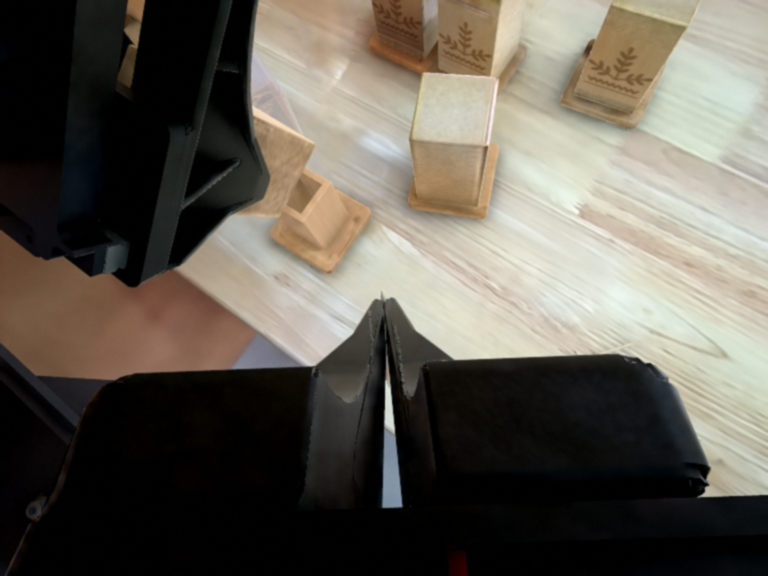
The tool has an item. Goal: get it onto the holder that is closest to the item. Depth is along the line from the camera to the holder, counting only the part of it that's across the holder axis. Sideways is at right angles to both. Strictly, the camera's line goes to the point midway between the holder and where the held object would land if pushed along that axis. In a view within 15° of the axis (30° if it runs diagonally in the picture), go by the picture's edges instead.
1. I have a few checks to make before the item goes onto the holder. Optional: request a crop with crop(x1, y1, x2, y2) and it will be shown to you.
crop(150, 40, 370, 260)
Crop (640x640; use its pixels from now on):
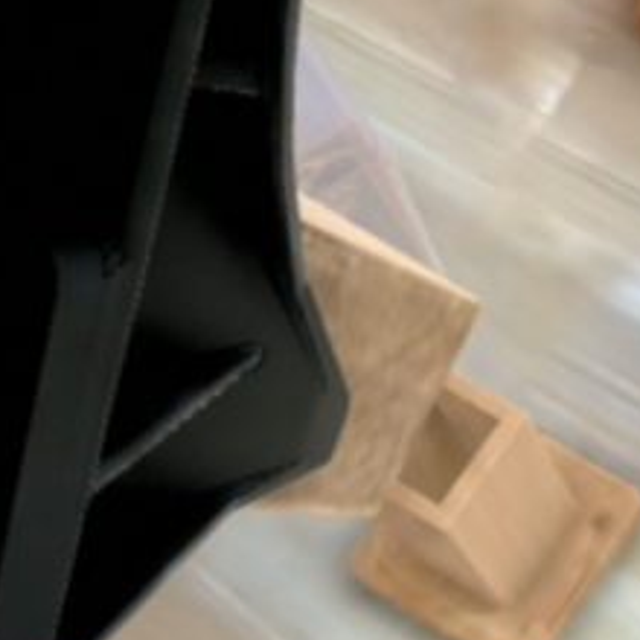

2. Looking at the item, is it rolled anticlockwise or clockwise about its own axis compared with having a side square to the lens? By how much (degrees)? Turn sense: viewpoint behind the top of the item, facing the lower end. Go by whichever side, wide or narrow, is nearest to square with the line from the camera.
clockwise, 13.6 deg

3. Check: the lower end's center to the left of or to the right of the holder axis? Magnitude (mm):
left, 4.9 mm

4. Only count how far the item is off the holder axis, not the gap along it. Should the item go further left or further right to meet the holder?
right

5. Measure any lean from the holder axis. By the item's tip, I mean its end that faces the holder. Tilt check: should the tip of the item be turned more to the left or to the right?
left

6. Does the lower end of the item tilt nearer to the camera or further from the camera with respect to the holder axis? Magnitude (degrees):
further, 11.1 deg

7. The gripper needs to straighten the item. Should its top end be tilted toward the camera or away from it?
away

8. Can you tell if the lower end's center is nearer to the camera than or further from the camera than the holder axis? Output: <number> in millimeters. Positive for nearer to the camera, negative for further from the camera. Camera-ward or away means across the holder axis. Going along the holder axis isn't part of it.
1.1

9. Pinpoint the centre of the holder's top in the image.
[426, 437]

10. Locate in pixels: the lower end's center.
[335, 355]

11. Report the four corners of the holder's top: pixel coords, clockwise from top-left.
[411, 343], [530, 413], [442, 535], [324, 460]

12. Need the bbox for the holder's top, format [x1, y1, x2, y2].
[324, 343, 530, 535]

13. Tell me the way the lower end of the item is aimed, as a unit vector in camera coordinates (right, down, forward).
[0.27, -0.11, 0.96]

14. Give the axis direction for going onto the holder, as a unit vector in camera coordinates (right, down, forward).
[0.13, 0.24, 0.96]

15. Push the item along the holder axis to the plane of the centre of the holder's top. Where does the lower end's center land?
[410, 454]
